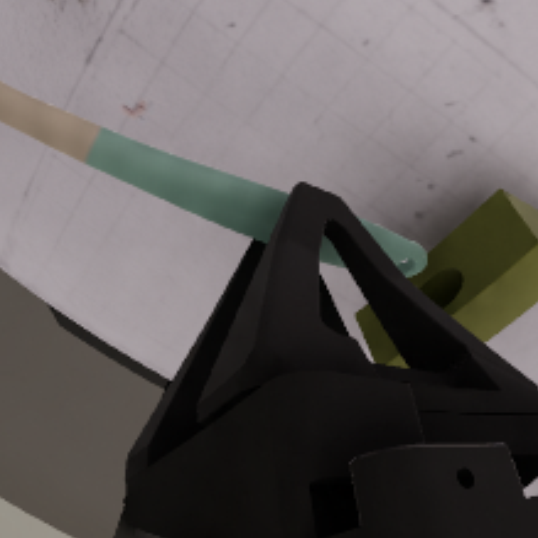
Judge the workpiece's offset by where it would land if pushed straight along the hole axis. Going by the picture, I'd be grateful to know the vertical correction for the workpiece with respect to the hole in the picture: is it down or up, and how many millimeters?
Down, 7.8 mm
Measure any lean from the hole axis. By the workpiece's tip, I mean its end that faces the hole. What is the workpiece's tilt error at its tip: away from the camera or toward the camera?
The tip is off by 12° toward the camera.
